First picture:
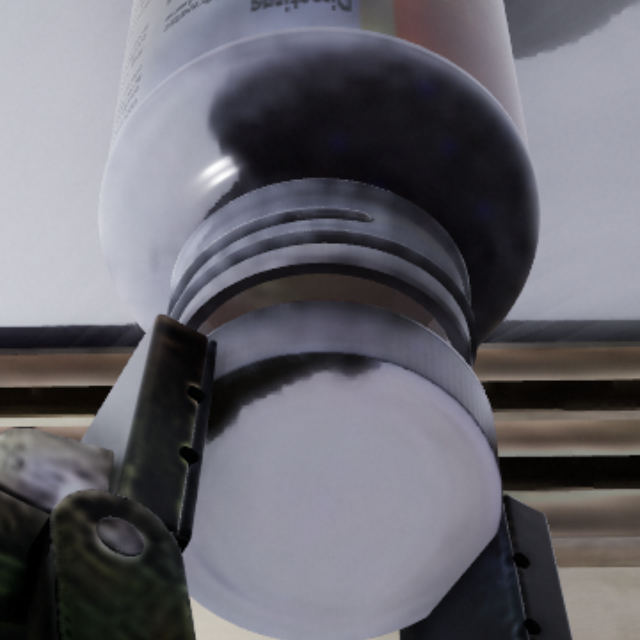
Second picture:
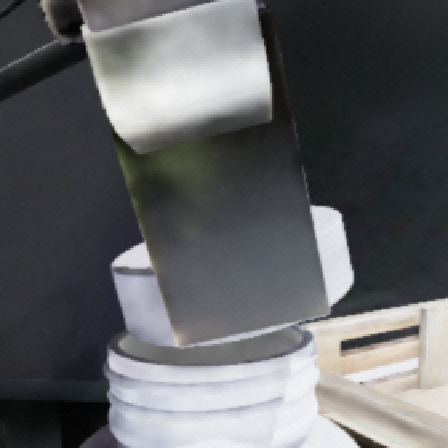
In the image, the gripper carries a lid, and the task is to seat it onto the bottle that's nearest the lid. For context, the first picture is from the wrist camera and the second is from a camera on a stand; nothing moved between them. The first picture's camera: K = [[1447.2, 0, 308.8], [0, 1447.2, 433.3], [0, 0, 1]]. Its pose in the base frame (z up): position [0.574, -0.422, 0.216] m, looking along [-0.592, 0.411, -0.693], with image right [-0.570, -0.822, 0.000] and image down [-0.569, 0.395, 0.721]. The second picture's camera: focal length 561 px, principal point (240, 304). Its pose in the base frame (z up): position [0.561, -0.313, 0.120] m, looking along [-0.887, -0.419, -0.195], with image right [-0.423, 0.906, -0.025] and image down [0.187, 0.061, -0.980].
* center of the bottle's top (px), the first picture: (320, 379)
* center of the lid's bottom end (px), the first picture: (322, 451)
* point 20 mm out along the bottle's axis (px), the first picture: (321, 510)
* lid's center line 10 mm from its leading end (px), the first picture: (322, 502)
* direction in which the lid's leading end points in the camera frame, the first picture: [0.01, -0.54, 0.84]
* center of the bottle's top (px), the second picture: (211, 336)
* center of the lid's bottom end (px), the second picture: (238, 297)
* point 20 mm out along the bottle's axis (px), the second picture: (207, 218)
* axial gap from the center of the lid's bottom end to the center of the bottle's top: 6.1 mm
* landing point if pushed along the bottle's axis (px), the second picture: (239, 331)
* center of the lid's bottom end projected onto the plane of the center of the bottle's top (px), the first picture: (322, 413)
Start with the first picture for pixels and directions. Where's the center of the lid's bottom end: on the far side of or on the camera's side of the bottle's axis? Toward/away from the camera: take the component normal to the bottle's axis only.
far side
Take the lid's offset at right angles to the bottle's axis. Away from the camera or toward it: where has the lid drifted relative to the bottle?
Away from it
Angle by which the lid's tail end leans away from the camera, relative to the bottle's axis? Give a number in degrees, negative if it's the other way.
-13
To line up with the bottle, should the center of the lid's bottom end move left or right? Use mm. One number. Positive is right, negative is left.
-0.1
